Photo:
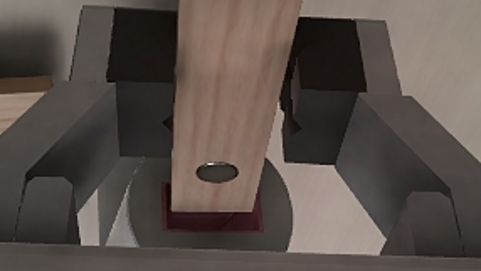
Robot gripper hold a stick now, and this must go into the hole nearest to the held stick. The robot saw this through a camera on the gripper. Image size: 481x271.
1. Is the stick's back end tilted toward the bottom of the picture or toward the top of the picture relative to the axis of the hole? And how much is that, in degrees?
Up, 6.1°
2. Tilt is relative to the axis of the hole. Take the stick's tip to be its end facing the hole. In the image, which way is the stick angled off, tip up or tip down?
Tip down
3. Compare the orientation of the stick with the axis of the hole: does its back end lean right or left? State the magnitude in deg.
Left, 10.3°
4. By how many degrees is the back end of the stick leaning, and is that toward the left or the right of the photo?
10.3°, toward the left.
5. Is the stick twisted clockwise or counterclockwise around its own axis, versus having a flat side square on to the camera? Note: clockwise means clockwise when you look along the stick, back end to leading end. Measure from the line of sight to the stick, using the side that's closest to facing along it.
Counterclockwise
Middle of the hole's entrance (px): (212, 207)
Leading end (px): (211, 197)
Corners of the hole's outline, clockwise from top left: (165, 183), (255, 186), (259, 231), (167, 229)
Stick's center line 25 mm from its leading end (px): (218, 136)
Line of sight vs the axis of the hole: 24.3°
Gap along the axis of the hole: 5.9 mm
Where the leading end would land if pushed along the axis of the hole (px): (205, 206)
